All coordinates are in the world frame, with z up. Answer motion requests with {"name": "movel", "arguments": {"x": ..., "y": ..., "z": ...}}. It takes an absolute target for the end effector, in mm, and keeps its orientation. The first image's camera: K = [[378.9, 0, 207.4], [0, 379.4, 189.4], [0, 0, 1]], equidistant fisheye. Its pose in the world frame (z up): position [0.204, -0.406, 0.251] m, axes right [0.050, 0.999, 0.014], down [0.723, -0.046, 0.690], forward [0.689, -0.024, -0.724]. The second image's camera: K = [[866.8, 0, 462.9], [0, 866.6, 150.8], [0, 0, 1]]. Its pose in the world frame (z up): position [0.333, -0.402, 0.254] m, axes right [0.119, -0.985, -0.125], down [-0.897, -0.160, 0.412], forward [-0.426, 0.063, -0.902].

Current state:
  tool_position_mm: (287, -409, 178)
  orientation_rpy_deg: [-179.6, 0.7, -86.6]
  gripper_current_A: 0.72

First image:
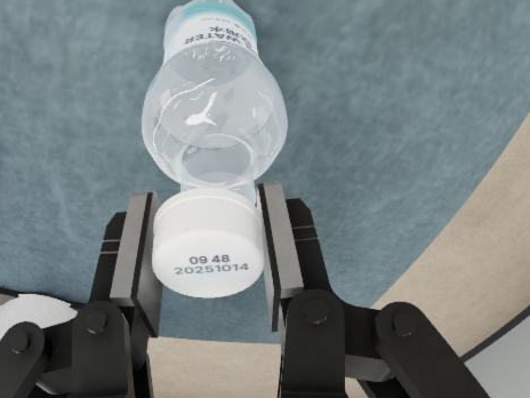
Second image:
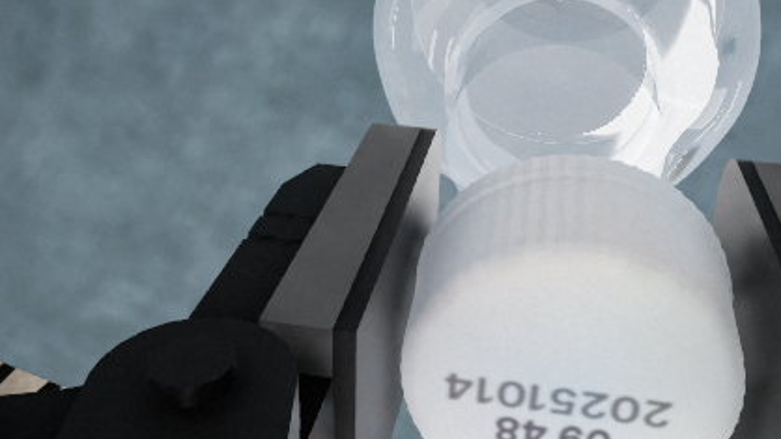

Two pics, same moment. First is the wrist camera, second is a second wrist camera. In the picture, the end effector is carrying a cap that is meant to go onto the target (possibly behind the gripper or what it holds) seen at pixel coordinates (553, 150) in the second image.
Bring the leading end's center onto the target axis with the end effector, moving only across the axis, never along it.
{"name": "movel", "arguments": {"x": 294, "y": -406, "z": 178}}
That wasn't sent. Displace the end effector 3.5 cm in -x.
{"name": "movel", "arguments": {"x": 252, "y": -409, "z": 178}}
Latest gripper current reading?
0.72 A
